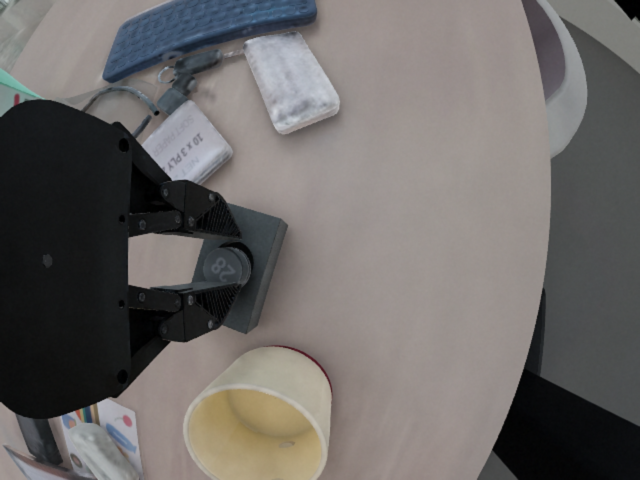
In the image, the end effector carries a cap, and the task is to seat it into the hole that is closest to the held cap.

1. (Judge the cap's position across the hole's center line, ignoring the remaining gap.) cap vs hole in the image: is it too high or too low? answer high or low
low
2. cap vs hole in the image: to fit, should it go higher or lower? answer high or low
high
